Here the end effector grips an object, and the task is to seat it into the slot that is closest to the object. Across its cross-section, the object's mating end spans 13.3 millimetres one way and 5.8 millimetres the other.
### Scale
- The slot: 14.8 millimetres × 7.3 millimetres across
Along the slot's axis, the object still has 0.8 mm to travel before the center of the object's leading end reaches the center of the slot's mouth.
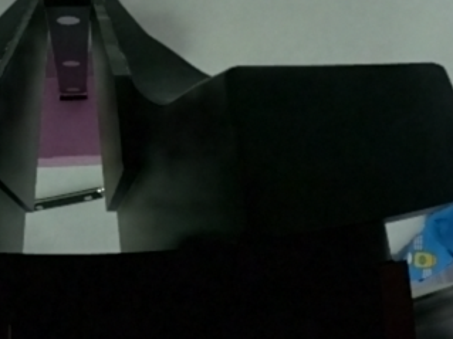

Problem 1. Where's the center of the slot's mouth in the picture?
(72, 93)
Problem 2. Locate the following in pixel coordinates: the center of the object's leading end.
(73, 89)
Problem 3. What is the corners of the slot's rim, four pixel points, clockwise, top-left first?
(57, 86), (87, 85), (88, 99), (57, 101)
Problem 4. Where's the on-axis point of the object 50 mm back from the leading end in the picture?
(71, 62)
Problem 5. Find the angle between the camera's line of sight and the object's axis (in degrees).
12 degrees
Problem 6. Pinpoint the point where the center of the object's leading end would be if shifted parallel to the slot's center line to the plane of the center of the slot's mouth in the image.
(73, 89)
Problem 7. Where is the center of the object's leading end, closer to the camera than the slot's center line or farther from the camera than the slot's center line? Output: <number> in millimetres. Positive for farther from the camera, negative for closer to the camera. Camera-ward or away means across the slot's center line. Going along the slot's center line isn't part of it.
1.7
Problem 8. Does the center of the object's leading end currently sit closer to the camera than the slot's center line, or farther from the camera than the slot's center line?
farther
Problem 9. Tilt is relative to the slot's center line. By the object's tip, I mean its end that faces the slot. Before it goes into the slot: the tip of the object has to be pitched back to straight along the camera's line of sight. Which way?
Toward the lens
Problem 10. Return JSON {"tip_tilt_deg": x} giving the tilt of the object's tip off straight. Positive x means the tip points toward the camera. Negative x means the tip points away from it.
{"tip_tilt_deg": -3}
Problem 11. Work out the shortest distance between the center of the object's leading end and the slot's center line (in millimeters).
1.8 mm
